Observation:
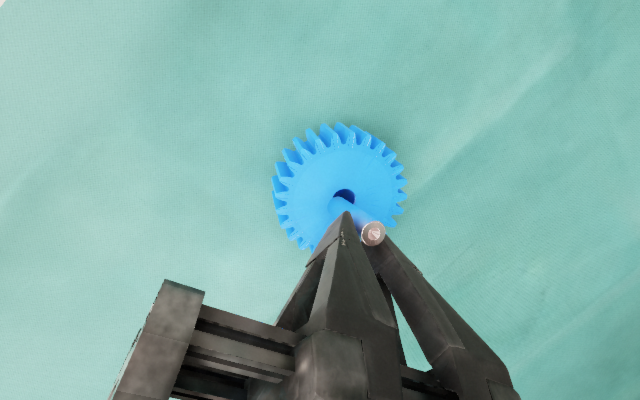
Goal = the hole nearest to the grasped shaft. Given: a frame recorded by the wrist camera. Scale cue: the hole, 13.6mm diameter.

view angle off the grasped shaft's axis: 24 deg
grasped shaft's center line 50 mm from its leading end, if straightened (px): (364, 250)
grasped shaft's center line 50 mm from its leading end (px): (373, 233)
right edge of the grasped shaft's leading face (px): (346, 205)
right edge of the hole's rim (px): (355, 199)
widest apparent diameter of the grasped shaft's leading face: 21 px
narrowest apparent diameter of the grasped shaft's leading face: 19 px
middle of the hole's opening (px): (343, 200)
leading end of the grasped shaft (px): (336, 206)
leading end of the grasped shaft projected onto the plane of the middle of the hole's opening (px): (334, 202)
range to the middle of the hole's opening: 21.1 cm
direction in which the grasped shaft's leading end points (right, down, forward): [-0.28, -0.23, 0.93]
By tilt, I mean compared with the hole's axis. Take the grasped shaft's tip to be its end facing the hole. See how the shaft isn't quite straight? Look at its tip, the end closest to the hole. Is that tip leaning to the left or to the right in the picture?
Left
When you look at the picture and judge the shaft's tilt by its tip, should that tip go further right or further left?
The tip should go further right.
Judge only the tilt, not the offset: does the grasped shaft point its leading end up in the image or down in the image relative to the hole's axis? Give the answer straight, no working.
down
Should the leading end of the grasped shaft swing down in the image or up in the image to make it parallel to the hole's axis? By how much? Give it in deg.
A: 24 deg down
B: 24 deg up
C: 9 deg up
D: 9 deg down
C
